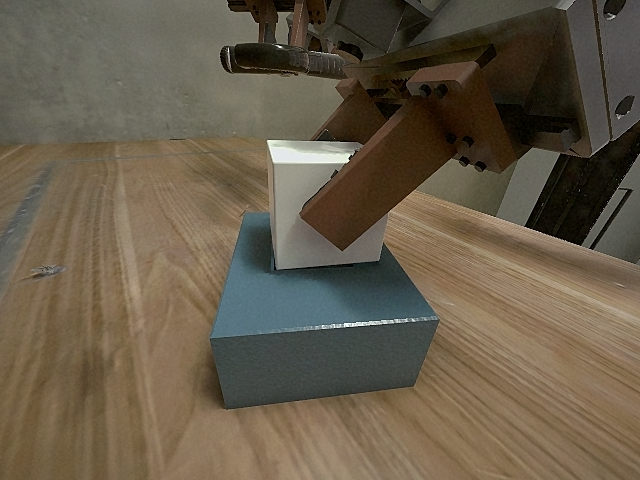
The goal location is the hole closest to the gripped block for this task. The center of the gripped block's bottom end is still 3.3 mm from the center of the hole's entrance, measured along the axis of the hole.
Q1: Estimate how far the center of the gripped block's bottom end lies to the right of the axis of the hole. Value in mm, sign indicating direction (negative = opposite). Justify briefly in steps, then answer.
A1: Leading end at [319, 240], hole at [319, 241]
Gap along the axis ≈ 3.3 mm
Pushed straight in, it lands at [318, 245]
Its miss has a component of 0.5 px to the left
Scale that way ≈ 1.66 px/mm
Offset = 0.5 / 1.66 = 0.3 mm
Answer: -0.3
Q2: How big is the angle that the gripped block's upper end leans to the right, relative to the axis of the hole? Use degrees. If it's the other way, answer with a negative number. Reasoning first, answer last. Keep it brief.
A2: Leading end at [319, 240]
50 mm back along its center line: [324, 152]
If it were straight, that would be at [323, 152]
The difference has a component of 0.7 px to the right
At about 2.03 px/mm, that's 0.7 / 2.03 = 0.3 mm
Its upper end leans asin(0.3 / 50) = 0° that way
Answer: 0
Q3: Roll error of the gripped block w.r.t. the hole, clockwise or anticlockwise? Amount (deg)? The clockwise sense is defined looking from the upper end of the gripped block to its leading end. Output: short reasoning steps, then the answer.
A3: Across its leading end, its midline runs from [272, 243] to [361, 237]
Matched to the hole, that would run from [272, 241] to [362, 239]
So it's rolled about 5° anticlockwise
Answer: Anticlockwise, 5°
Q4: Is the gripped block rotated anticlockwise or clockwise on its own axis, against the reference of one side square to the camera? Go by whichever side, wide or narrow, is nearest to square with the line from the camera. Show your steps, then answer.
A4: Across its leading end, its midline runs from [272, 243] to [361, 237]
Square to the camera, that would run from [273, 237] to [364, 243]
So it's rolled about 15° anticlockwise
Answer: Anticlockwise
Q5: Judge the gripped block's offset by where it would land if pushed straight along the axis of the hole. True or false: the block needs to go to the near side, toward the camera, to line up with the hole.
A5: False
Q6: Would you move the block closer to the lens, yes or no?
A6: No
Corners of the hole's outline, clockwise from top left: [272, 222], [353, 221], [380, 265], [270, 270]
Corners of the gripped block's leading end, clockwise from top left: [270, 223], [348, 219], [379, 261], [276, 270]
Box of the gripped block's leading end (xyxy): [270, 219, 379, 270]
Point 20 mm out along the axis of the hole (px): [321, 211]
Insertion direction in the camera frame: [-0.05, 0.87, 0.49]
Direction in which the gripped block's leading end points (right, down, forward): [-0.06, 0.87, 0.49]
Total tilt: 1°
